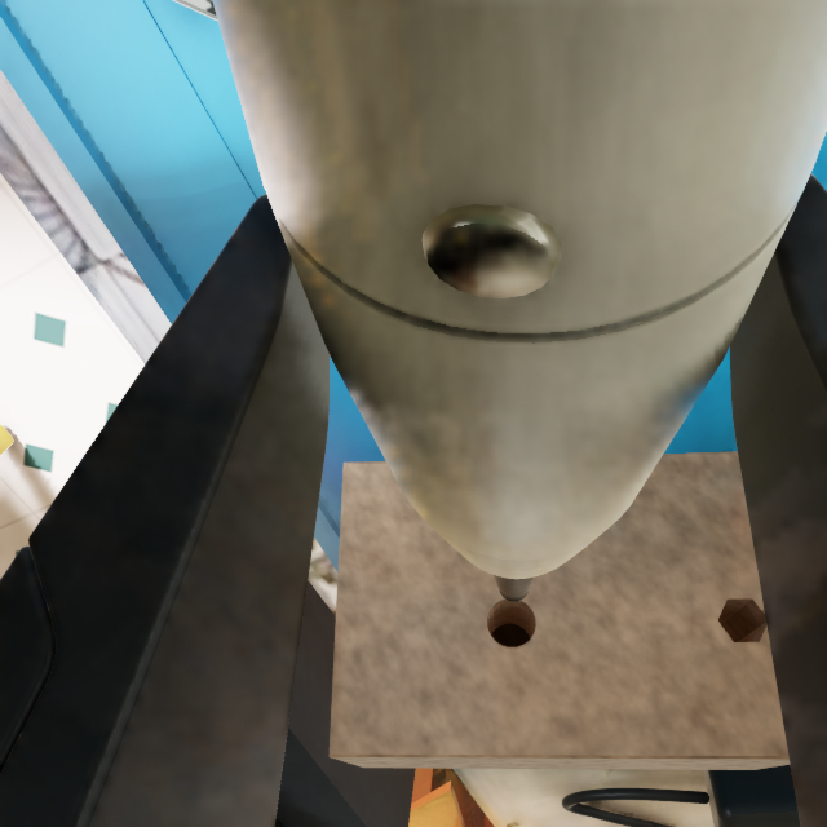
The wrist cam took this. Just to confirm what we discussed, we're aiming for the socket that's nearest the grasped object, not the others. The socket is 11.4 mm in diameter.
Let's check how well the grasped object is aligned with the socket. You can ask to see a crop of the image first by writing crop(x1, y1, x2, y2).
crop(440, 540, 580, 680)
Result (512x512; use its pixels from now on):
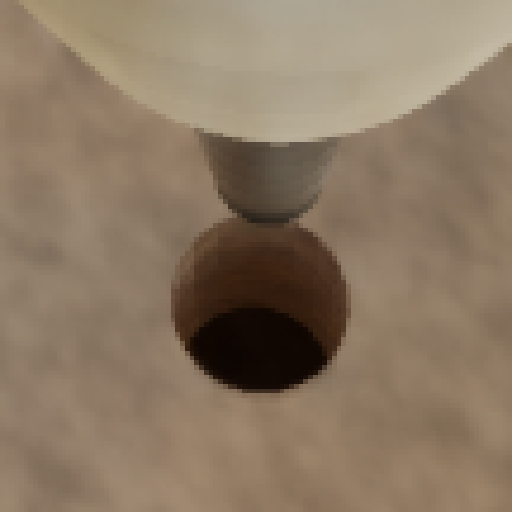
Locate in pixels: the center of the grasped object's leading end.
(268, 169)
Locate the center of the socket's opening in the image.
(259, 302)
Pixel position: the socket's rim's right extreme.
(349, 300)
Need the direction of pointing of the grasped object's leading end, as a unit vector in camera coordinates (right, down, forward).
[0.10, 0.42, 0.90]
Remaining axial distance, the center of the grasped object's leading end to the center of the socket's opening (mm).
Can't tell exactly from nearly end-on: about 23 to 45 mm. A look from the side would help.
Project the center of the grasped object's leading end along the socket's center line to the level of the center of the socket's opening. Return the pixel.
(263, 268)
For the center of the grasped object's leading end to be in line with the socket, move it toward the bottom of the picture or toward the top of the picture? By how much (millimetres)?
2 mm down
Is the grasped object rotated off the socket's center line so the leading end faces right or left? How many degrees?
0°
